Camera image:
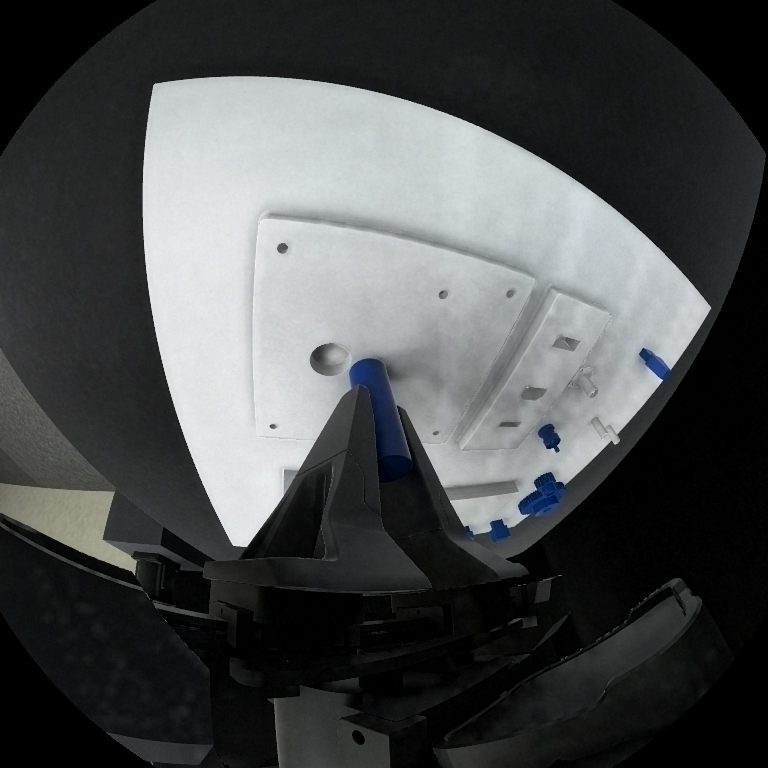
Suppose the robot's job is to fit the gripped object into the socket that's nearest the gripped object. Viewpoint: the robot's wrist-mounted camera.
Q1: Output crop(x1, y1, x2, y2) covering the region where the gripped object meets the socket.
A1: crop(220, 310, 410, 500)
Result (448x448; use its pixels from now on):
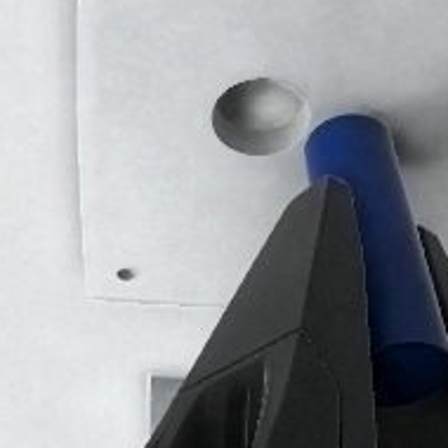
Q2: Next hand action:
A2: Move the gripped object 14.9 mm left and 7.0 mm towards the camera. Then guide it straight in.
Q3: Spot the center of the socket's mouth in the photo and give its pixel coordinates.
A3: [260, 119]
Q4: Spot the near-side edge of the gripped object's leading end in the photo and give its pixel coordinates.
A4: [345, 112]
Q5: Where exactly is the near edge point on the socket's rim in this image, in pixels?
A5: [254, 79]
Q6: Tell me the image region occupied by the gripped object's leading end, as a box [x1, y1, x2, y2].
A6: [304, 112, 391, 180]
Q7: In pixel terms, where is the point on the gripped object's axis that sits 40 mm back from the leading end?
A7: [385, 326]
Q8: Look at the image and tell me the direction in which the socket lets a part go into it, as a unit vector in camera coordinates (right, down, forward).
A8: [-0.16, -0.68, 0.72]
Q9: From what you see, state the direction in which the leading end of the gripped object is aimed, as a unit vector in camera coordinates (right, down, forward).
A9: [-0.17, -0.66, 0.73]
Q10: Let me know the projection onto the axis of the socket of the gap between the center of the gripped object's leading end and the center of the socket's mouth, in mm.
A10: 2.5 mm
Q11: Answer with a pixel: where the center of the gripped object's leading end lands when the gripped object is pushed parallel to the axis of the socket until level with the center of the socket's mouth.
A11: [346, 138]
